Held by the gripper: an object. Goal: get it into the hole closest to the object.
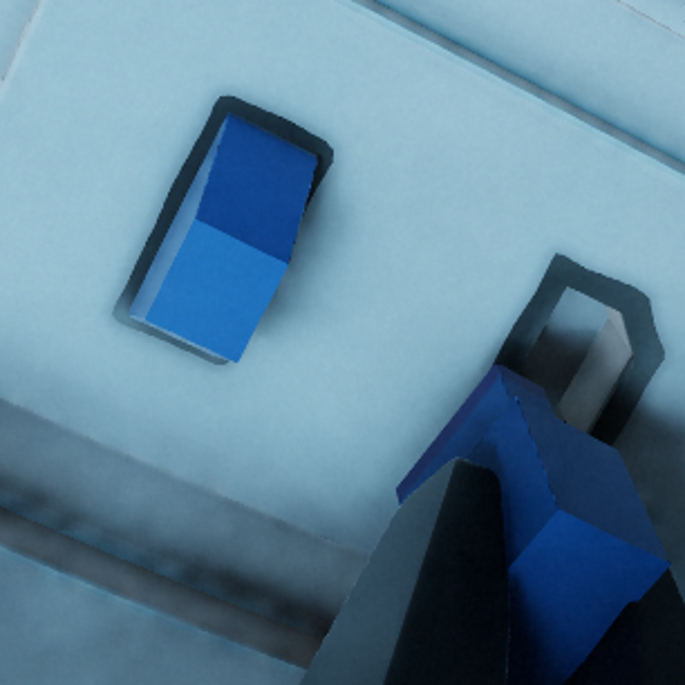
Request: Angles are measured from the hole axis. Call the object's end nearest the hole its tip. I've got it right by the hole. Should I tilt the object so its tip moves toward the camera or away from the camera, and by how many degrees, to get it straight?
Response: Tip away from the camera, 9.3°
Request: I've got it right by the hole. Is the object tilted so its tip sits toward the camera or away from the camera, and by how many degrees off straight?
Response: Tip toward the camera, 9.3°
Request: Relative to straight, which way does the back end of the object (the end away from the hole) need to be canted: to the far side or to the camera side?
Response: Camera side
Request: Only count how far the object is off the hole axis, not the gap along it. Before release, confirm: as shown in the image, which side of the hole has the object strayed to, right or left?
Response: Left
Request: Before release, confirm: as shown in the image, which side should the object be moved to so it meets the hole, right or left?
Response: Right
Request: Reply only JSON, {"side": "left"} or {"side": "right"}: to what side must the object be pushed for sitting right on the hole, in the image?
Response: {"side": "right"}
